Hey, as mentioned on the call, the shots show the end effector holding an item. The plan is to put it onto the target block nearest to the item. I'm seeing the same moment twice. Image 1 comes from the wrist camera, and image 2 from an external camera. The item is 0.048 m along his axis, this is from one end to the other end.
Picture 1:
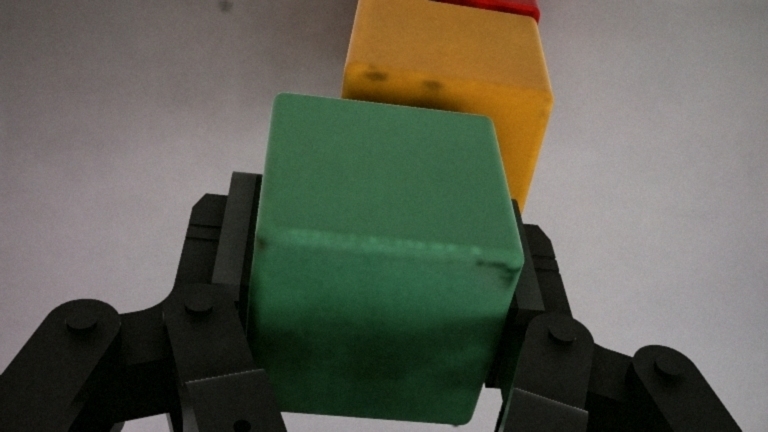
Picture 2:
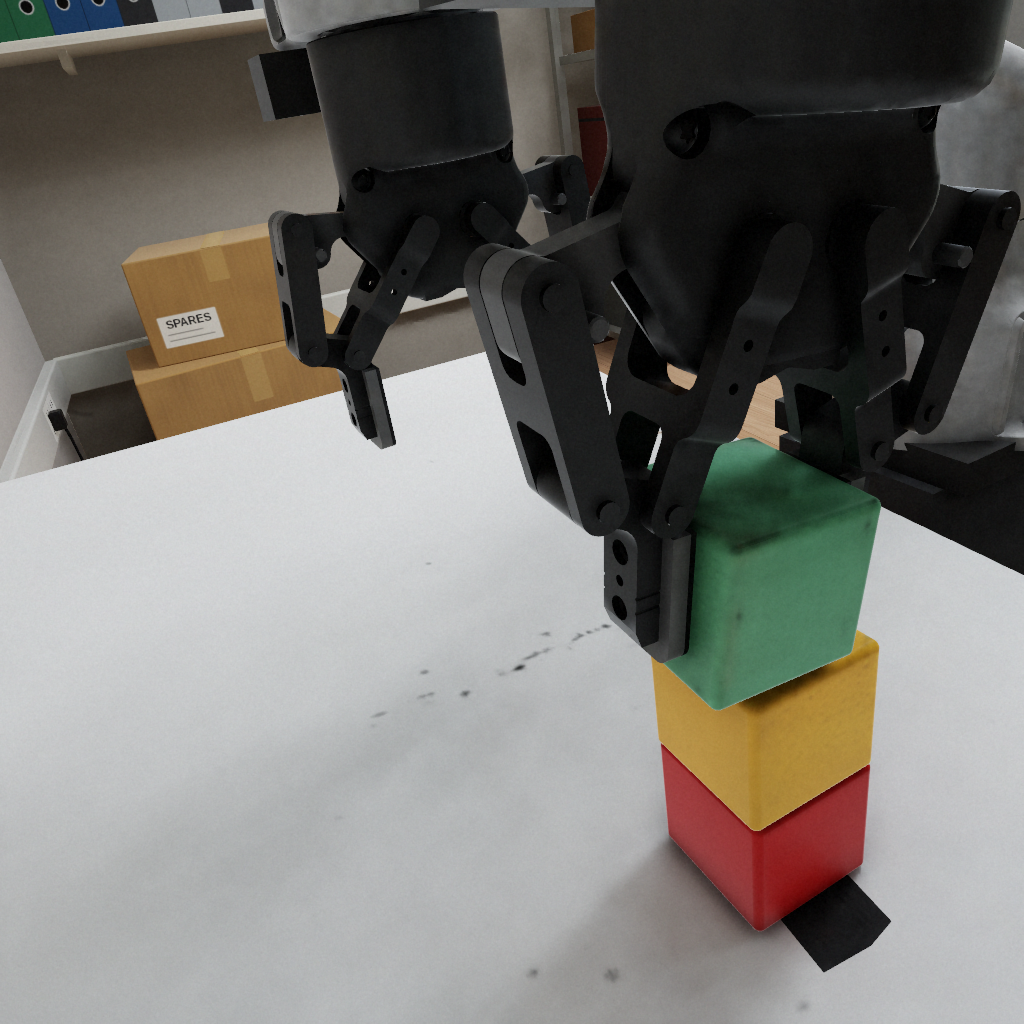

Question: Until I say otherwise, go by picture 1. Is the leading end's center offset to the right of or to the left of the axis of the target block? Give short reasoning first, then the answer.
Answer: Leading end at [369, 188], target block at [432, 171]
Gap along the axis ≈ 7.1 mm
Pushed straight on, it lands at [371, 172]
Its miss has a component of 60.6 px to the left
Scale that way ≈ 4.28 px/mm
Offset = 60.6 / 4.28 = 14.2 mm
=> left

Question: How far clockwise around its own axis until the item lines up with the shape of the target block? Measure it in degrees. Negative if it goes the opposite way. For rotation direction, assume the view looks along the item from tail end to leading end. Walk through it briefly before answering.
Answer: Across its leading end, its midline runs from [266, 177] to [470, 199]
Matched to the target block, that would run from [266, 178] to [470, 198]
So it's rolled about 1° clockwise
=> -1

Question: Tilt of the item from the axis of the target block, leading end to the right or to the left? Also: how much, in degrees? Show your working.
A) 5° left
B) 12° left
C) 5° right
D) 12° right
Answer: Leading end at [369, 188]
30 mm back along its center line: [372, 277]
If it were straight, that would be at [360, 269]
The difference has a component of 12.8 px to the right
At about 4.97 px/mm, that's 12.8 / 4.97 = 2.6 mm
Its tail end leans asin(2.6 / 30) = 5° that way, so its leading end points to the left
=> A

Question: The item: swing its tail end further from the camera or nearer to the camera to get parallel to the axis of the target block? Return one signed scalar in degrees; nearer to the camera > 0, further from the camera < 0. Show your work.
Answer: If it were straight, the item would be seen about 33° from end-on
It's seen about 37° from end-on
Its tail end leans 37 - 33 = 4° further from the camera, so its leading end points nearer to the camera
=> 4

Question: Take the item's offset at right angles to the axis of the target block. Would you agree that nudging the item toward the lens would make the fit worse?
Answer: No

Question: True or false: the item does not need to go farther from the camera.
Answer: True

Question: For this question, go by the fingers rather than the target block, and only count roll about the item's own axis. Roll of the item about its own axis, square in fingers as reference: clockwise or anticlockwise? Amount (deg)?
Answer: clockwise, 1°
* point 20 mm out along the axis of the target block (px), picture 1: [432, 220]
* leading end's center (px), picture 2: [726, 636]
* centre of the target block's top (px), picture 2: [759, 633]
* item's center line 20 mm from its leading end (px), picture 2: [733, 576]
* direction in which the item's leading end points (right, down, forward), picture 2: [0.04, 0.88, 0.48]
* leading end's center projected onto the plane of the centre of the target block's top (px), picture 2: [727, 656]
